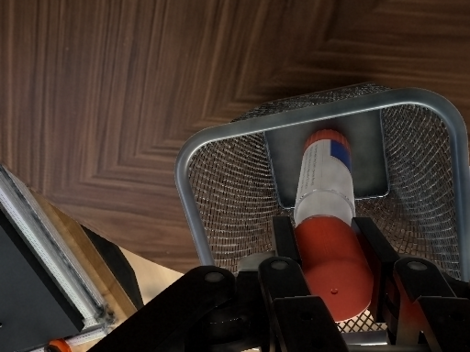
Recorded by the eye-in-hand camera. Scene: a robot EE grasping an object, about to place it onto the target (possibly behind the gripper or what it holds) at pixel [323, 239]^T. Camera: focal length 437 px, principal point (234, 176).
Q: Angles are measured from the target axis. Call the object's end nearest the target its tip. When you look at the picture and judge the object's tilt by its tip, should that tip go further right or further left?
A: The tip should go further right.
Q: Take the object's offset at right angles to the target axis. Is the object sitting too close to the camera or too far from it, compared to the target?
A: Too close
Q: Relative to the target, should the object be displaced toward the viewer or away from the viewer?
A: Away from the viewer
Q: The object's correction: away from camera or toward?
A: Away from the camera.
